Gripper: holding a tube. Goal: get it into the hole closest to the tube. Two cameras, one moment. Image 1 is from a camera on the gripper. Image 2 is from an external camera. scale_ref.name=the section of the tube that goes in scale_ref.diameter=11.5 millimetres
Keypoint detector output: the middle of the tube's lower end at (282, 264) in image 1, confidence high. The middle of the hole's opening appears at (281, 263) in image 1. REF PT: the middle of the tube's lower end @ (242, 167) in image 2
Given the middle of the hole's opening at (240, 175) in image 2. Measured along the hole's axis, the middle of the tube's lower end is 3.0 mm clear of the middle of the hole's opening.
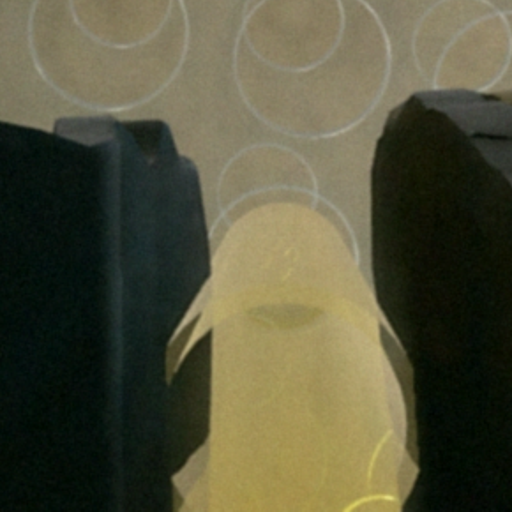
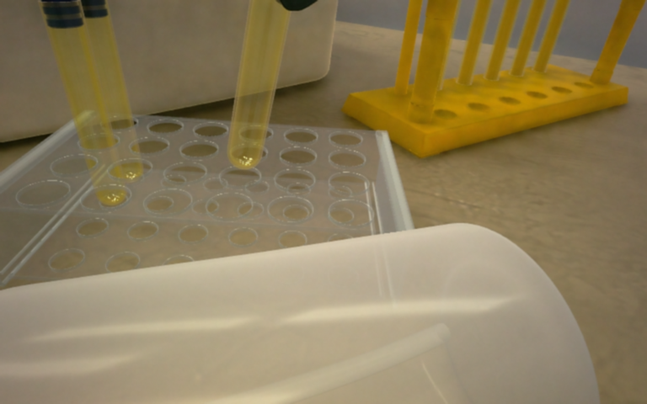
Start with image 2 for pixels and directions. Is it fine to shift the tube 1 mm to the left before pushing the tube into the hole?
Not yet. Tilt the tube's tail end 11° to the left and 3° toward the viewer, pivoting on its leading end. Then make that move, and slide it straight in.
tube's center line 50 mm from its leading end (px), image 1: (283, 344)
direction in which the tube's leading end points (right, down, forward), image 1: [-0.02, 0.07, 1.00]
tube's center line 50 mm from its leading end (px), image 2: (269, 10)
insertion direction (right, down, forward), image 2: [-0.07, 0.84, 0.54]
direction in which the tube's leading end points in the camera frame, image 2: [-0.25, 0.85, 0.46]
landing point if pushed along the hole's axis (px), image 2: (242, 175)
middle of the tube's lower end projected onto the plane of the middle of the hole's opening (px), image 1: (280, 255)
